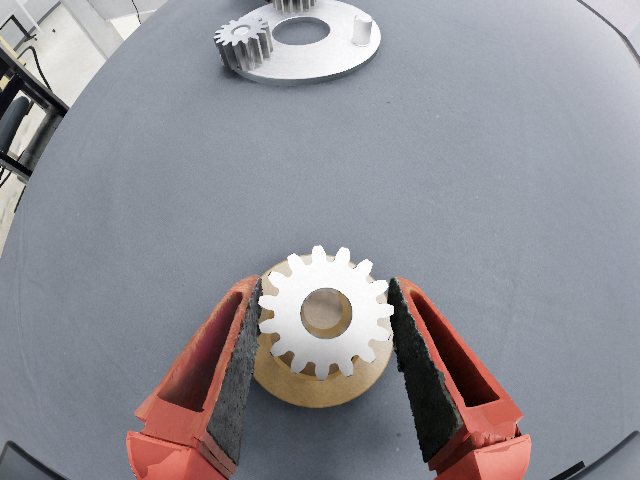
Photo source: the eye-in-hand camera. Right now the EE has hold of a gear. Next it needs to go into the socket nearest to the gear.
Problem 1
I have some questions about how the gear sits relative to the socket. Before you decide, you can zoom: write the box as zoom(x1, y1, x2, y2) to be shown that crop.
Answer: zoom(160, 200, 430, 470)
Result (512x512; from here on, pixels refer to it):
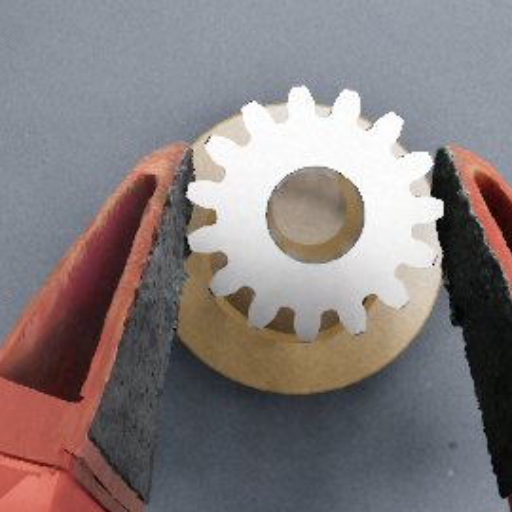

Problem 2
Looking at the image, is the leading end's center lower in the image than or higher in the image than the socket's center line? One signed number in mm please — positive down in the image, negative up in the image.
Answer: -10.6

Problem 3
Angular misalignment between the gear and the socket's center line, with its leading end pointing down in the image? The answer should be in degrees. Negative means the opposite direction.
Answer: -3

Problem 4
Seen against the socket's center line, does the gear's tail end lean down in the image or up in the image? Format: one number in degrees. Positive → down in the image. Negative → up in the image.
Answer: +3

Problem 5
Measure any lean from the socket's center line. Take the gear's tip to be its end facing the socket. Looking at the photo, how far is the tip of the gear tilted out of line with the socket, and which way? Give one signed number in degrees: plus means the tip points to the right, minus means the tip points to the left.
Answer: -2°

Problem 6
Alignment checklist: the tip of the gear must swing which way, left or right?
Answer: right
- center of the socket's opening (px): [295, 251]
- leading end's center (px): [309, 208]
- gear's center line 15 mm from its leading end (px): [312, 212]
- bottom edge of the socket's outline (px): [295, 344]
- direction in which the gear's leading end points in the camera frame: [-0.03, 0.20, 0.98]
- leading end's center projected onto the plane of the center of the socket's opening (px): [310, 209]
